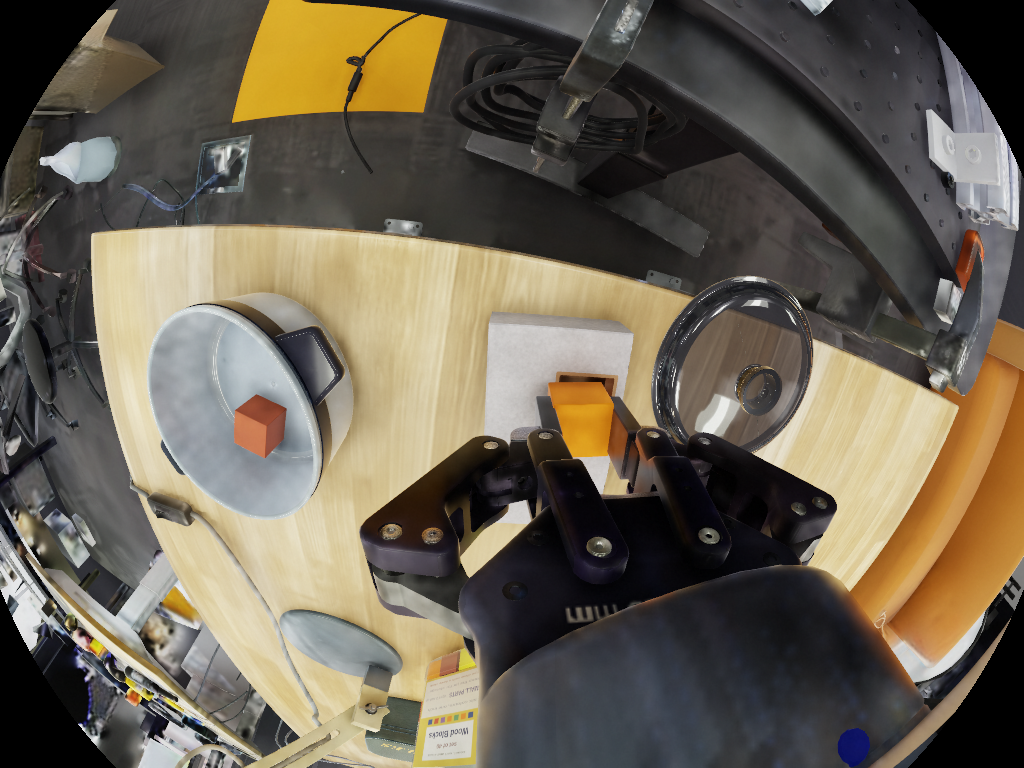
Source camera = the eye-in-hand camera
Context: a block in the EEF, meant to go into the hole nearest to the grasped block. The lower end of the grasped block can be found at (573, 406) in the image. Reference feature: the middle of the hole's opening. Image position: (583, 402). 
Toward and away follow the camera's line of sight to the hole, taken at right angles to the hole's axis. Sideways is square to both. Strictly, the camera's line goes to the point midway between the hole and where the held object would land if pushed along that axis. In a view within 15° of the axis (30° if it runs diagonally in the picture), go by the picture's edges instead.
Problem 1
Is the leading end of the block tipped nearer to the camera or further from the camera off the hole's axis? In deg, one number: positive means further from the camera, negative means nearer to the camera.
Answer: 0
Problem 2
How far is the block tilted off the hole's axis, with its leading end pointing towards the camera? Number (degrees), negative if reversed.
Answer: 0
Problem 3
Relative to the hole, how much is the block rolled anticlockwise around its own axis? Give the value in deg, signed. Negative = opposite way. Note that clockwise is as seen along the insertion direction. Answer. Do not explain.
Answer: 4
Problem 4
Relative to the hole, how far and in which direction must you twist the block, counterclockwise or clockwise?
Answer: Twist it 4° clockwise.
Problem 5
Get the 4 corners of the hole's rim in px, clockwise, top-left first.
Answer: (559, 374), (614, 378), (605, 428), (553, 426)
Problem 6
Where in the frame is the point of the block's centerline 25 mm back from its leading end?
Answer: (582, 431)
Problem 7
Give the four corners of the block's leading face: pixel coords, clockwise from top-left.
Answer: (548, 381), (601, 381), (597, 429), (546, 430)
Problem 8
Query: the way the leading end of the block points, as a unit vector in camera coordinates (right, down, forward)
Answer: [0.00, -0.37, 0.93]
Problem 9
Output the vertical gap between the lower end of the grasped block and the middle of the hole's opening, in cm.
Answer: 0.12 cm
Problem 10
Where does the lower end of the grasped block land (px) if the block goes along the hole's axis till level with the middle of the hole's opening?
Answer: (573, 405)
